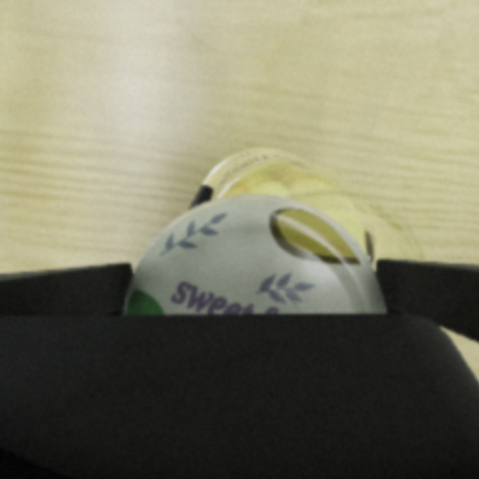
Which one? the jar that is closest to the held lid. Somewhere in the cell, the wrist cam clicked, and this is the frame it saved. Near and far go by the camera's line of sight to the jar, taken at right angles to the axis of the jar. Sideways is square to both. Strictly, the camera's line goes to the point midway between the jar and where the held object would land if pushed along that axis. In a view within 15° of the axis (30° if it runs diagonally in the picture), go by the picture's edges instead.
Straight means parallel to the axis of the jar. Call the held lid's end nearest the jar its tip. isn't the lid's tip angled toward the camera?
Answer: no
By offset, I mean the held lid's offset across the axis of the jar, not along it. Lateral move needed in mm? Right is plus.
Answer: 19 mm
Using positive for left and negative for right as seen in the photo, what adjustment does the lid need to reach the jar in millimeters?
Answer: -19 mm
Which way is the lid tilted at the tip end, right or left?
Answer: Right
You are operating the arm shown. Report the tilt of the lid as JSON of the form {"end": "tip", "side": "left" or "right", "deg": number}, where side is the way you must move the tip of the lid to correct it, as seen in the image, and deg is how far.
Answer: {"end": "tip", "side": "left", "deg": 8}
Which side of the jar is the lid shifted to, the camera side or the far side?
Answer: The camera side, 12 mm.
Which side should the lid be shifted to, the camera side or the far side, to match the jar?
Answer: The far side, 12 mm.
